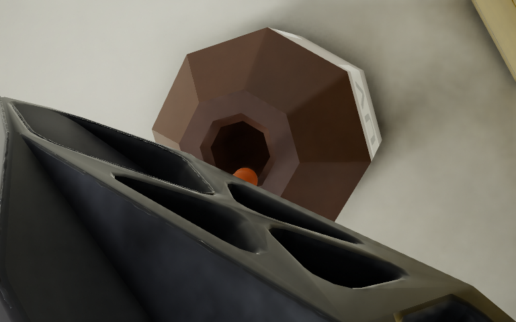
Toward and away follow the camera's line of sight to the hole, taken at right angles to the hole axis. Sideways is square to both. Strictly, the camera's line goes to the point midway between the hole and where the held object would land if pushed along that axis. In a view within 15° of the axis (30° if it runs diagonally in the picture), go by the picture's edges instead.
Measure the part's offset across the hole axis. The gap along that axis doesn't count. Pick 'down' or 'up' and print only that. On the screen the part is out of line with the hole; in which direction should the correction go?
up
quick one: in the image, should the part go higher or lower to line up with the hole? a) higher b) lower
a
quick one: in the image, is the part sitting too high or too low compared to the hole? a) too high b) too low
b
